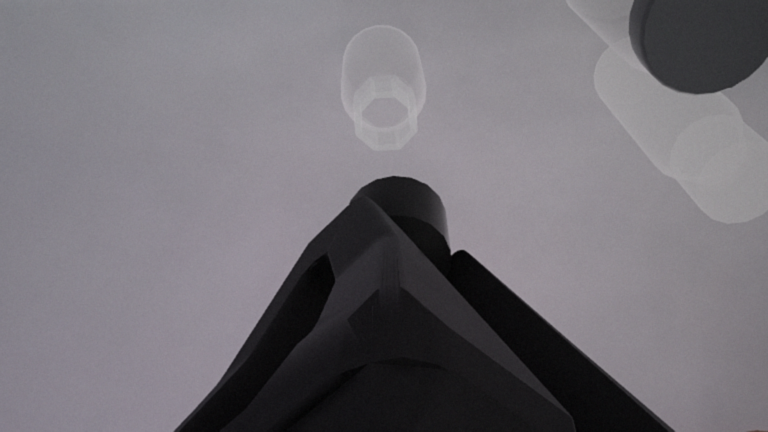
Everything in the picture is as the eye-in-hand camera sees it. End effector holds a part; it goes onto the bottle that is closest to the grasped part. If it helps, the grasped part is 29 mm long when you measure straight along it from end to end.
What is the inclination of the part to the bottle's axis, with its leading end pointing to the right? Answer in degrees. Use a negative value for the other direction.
1
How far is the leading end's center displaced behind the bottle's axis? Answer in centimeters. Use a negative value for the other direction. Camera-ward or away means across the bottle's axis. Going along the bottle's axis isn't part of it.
0.8
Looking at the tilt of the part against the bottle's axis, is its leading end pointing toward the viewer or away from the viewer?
toward
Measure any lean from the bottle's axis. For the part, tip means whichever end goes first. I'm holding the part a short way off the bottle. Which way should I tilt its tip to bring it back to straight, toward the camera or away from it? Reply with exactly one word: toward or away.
away
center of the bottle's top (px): (386, 121)
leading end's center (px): (395, 219)
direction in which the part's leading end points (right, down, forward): [-0.01, -0.54, 0.84]
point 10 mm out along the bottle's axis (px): (387, 139)
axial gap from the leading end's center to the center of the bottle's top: 2.9 cm
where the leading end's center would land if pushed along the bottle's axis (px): (391, 157)
